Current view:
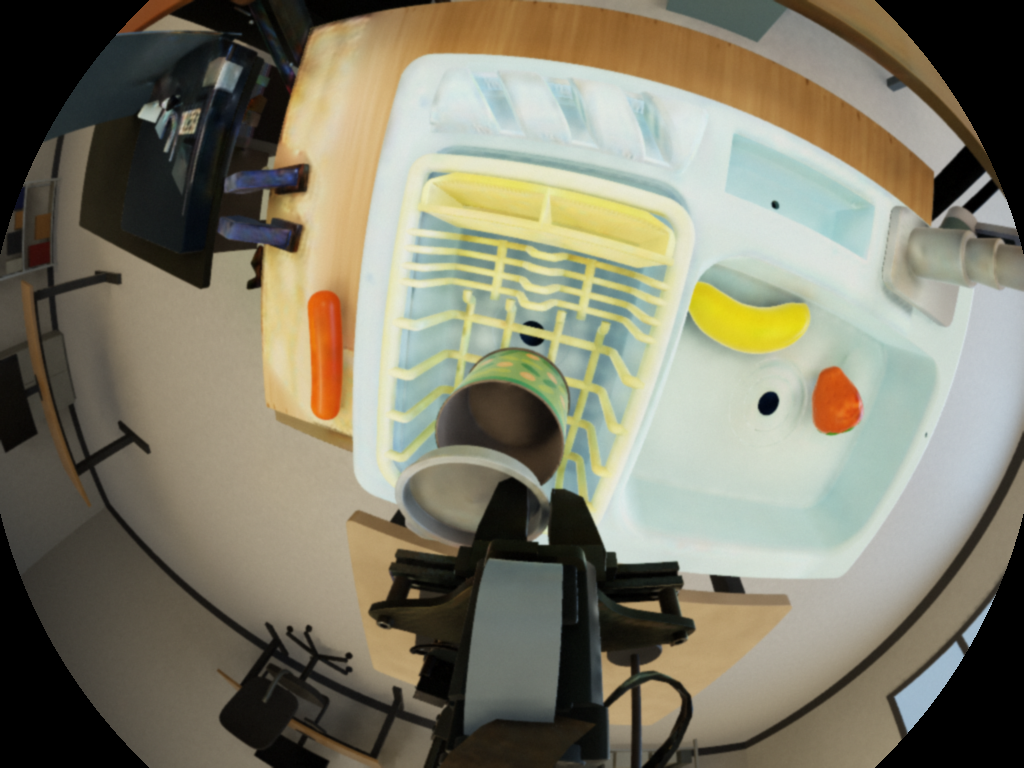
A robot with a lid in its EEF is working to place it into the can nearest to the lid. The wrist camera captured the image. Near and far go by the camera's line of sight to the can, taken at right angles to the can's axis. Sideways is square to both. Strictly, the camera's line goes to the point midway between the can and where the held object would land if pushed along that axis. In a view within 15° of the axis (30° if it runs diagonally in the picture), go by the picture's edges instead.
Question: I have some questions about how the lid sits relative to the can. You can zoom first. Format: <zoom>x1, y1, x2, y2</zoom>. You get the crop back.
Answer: <zoom>340, 340, 640, 640</zoom>
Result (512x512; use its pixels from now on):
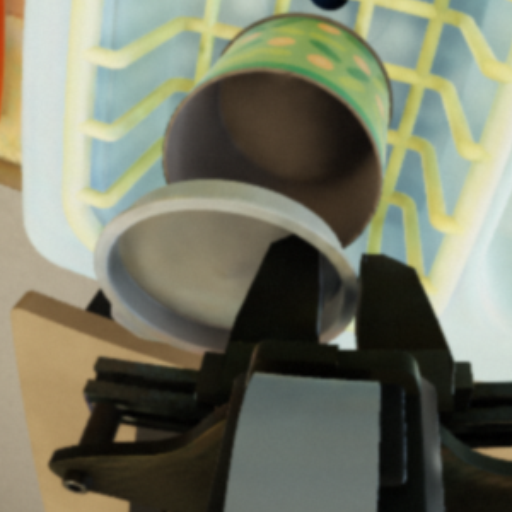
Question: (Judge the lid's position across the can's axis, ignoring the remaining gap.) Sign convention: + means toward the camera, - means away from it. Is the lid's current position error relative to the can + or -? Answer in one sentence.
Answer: The error is -.
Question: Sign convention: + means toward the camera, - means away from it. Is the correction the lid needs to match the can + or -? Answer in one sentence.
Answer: The correction is +.
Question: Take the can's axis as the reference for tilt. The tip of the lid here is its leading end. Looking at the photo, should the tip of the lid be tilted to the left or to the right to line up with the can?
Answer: To the right.
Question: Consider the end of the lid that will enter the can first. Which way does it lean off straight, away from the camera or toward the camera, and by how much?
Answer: Toward the camera, 10.8°
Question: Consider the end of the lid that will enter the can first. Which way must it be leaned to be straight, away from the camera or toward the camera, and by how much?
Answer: Away from the camera, 10.8°
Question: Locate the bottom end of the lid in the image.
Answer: (229, 262)
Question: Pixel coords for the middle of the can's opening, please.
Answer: (268, 174)
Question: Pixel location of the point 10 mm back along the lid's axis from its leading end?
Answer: (223, 292)
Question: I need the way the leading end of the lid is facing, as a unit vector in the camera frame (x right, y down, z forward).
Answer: [0.08, -0.55, 0.83]
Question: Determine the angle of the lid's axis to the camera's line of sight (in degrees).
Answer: 51.6°
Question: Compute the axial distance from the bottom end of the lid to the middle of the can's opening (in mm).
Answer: 27 mm
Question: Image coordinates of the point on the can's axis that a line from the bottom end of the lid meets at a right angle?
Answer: (246, 226)
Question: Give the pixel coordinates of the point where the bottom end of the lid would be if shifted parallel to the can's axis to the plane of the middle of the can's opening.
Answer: (253, 208)
